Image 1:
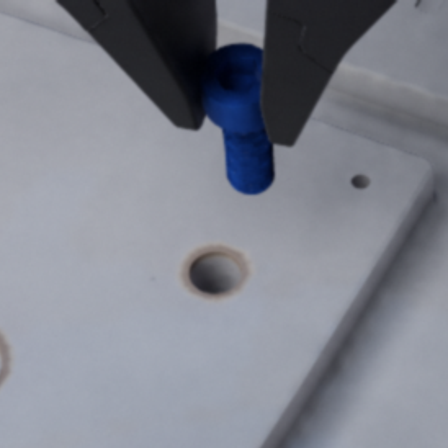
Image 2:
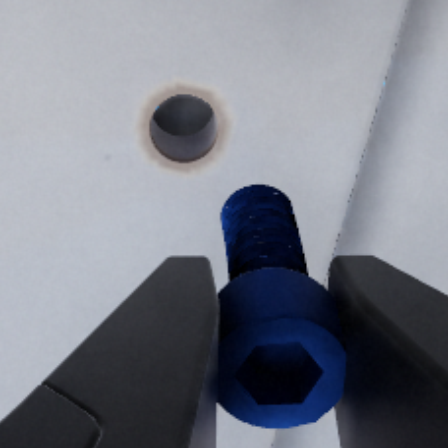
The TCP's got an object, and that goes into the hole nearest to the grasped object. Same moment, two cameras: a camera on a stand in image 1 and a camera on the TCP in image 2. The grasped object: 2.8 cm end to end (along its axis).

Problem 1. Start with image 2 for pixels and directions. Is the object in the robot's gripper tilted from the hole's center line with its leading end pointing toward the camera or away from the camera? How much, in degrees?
Toward, 6°

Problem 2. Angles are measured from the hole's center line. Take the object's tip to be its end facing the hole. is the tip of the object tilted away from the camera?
no

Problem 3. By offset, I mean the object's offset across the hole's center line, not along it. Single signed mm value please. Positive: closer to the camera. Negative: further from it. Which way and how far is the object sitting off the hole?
-2

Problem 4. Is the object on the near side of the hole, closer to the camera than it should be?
No

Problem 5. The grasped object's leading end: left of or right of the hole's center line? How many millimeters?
Right, 7 mm

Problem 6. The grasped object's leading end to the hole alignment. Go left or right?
Left

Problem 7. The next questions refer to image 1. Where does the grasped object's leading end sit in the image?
(250, 175)

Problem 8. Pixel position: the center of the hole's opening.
(215, 271)

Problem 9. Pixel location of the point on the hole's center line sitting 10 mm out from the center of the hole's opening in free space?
(213, 234)

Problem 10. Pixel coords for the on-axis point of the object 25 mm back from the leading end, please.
(239, 84)

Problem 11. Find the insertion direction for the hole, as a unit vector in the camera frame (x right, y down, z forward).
[0.08, 0.63, 0.77]

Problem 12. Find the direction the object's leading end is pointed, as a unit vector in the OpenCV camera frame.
[0.13, 0.54, 0.83]

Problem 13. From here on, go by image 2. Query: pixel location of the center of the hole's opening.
(183, 128)

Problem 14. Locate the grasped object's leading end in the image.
(256, 213)

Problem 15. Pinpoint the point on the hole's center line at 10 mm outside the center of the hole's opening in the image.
(186, 155)

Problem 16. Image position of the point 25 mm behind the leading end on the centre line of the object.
(276, 352)

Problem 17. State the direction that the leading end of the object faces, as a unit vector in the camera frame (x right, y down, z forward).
[0.01, -0.45, 0.89]

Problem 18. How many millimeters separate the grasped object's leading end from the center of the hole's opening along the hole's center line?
27 mm

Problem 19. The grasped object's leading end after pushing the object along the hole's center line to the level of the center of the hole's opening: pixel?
(238, 131)

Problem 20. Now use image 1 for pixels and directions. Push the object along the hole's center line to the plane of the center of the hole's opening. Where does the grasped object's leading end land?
(254, 280)

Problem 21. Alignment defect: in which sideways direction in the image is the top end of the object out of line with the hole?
Left

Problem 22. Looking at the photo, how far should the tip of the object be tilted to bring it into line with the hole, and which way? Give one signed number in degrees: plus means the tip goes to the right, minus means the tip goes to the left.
-3°
